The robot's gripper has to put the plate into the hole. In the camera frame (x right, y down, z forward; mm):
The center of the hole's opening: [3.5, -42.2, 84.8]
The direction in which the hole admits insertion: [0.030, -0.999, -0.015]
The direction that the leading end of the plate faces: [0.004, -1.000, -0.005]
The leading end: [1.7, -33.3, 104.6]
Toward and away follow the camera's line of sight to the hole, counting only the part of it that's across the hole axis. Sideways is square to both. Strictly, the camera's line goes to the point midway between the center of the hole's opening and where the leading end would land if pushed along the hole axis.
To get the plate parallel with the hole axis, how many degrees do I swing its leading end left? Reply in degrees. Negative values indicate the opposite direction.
-2
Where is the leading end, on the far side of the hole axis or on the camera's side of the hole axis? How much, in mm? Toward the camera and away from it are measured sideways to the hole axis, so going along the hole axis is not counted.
far side, 19.6 mm
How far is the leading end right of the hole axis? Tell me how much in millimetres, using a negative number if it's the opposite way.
-1.9
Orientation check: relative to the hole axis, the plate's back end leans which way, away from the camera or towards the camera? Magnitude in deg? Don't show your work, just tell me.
towards, 1°
